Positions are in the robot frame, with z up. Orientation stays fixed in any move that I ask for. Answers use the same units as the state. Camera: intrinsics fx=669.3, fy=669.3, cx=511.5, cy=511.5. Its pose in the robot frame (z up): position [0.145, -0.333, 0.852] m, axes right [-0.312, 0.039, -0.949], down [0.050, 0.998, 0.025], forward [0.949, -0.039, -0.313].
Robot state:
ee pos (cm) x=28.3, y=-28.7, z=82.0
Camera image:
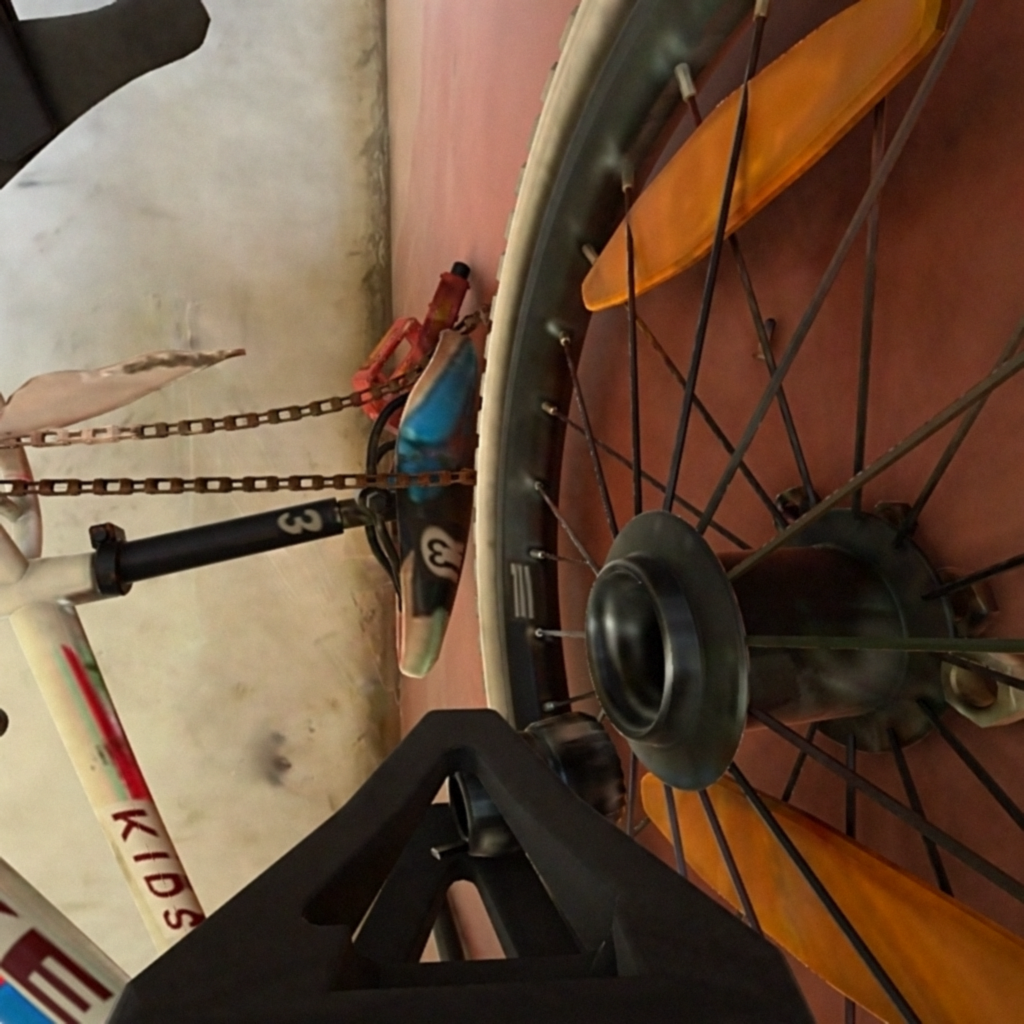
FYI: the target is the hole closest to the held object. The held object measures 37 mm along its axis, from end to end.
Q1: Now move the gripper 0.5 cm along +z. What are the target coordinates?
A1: x=28.3, y=-28.7, z=82.5
